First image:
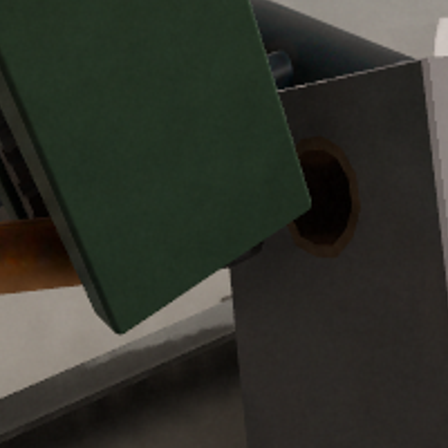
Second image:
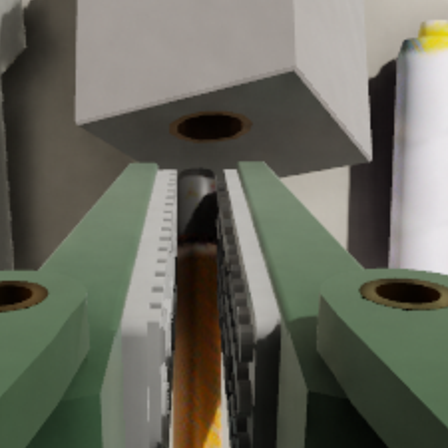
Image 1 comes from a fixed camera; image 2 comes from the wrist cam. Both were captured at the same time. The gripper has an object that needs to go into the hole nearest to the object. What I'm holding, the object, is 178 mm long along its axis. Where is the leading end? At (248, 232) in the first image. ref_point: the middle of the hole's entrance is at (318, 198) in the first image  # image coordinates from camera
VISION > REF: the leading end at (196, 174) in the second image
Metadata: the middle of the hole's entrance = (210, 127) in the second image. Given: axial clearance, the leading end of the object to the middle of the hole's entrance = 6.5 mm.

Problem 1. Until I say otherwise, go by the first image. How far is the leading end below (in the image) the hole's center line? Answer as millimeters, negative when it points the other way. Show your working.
Leading end at (248, 232), hole at (318, 198)
Gap along the axis ≈ 6.5 mm
Pushed straight in, it lands at (298, 226)
Its miss has a component of 26.8 px down in the image
Scale that way ≈ 9.4 px/mm
Offset = 26.8 / 9.4 = 2.9 mm
Answer: 2.9

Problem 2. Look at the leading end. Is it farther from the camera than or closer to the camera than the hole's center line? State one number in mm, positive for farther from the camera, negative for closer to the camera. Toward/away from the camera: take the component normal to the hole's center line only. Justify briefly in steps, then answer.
The first image: leading end at (248, 232), hole at (318, 198)
The second image: leading end at (196, 174), hole at (210, 127)
Let g be the gap along the axis, d the offset away from the first image's camera, and s the offset downward in the first image
s ≈ 2.9 mm
In the first image it looks 7.7 mm out along the axis: 0.81 g + 0.59 d - 0.01 s = 7.7
In the second image it looks -2.5 mm across the axis (right is positive): -0.9 d + 0.43 s = -2.5
Solving: g = 6.5 mm, d = 4.2 mm
Answer: 4.2
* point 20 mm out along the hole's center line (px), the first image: (156, 212)
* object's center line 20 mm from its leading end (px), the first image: (80, 247)
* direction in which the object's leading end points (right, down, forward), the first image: [0.84, -0.02, 0.54]
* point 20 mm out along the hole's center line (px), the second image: (212, 243)
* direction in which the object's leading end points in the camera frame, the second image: [0.01, -0.98, 0.18]
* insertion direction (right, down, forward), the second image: [0.00, -0.98, 0.18]
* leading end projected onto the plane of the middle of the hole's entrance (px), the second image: (195, 138)

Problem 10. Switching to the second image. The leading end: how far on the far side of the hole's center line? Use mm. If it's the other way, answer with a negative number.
4.4

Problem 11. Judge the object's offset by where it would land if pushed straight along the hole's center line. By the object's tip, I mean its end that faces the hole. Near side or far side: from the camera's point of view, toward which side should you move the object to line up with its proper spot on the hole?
Near side
